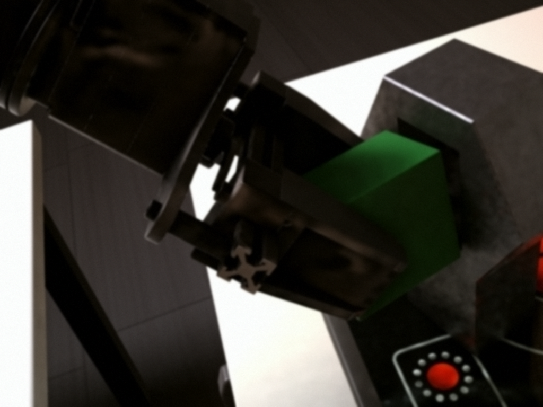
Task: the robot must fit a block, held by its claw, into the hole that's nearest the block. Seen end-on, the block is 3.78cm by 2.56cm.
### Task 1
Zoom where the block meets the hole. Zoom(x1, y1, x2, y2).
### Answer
zoom(280, 40, 520, 280)
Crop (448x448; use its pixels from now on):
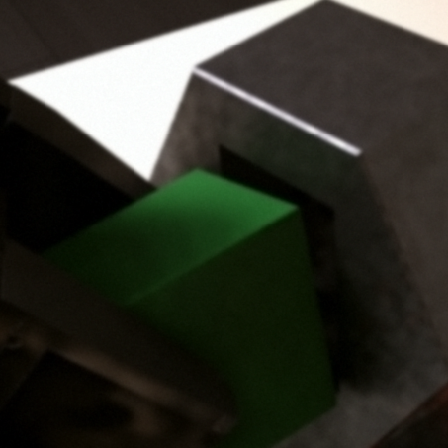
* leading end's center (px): [267, 285]
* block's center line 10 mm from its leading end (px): [220, 313]
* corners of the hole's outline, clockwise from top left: [217, 143], [334, 209], [339, 393], [235, 319]
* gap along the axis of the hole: 2.5 mm
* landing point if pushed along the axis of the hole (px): [279, 278]
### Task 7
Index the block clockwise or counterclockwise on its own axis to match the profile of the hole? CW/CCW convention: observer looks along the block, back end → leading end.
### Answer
clockwise
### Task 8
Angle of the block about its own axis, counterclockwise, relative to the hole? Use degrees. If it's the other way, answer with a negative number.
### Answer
10.9
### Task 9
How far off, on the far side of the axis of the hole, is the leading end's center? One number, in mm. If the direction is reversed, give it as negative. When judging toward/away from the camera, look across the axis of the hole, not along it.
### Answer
1.5
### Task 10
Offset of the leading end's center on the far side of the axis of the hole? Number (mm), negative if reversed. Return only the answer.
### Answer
1.5
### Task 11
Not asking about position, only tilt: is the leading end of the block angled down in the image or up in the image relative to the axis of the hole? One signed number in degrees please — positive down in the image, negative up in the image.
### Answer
0.7
